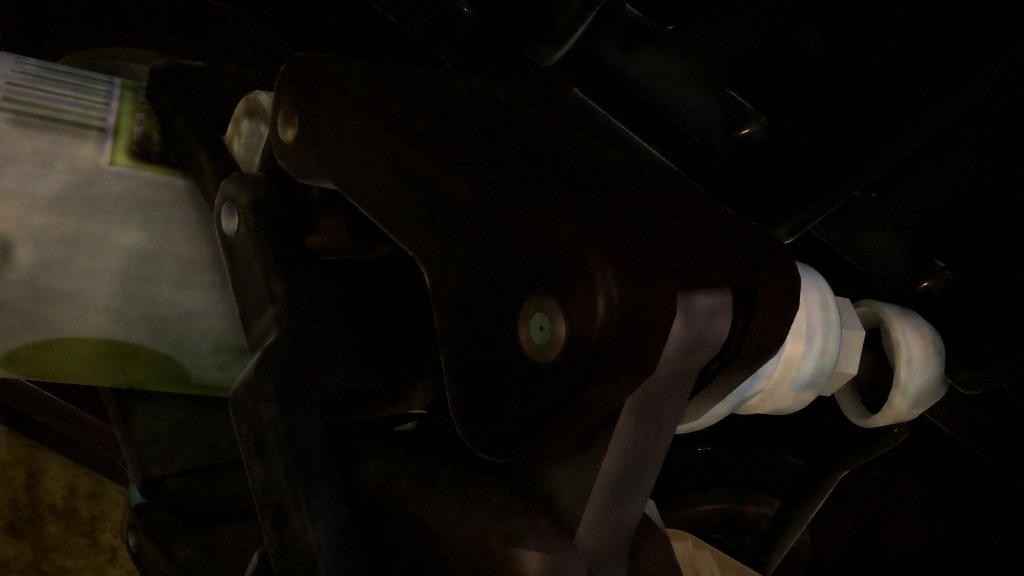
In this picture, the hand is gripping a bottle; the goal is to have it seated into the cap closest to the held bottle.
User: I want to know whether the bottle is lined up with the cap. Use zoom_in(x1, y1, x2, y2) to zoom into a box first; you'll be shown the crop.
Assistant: zoom_in(740, 190, 1000, 450)
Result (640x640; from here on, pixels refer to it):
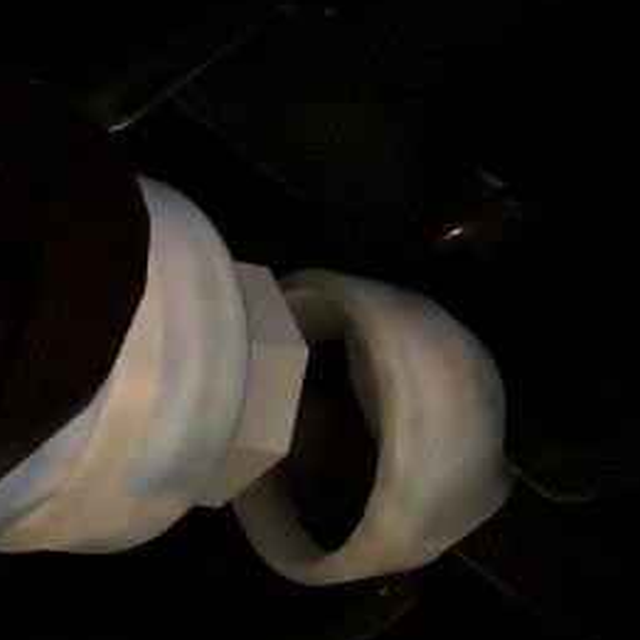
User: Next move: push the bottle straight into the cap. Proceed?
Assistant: No. Tilt the bottle's rear end 5° down in the image and 15° away from the camera, pivoting on its leading end. Move the bottle 4.4 mm down in the image and 2.7 mm toward the camera. Then slide it straight in.
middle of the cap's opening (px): (299, 425)
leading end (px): (207, 379)
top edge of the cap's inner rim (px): (300, 288)
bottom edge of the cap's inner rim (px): (298, 563)
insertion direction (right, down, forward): [0.98, 0.04, 0.18]
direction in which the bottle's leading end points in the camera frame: [0.89, 0.14, 0.43]
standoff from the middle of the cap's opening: 8.5 mm
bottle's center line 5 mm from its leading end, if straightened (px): (162, 377)
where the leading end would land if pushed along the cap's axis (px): (284, 381)
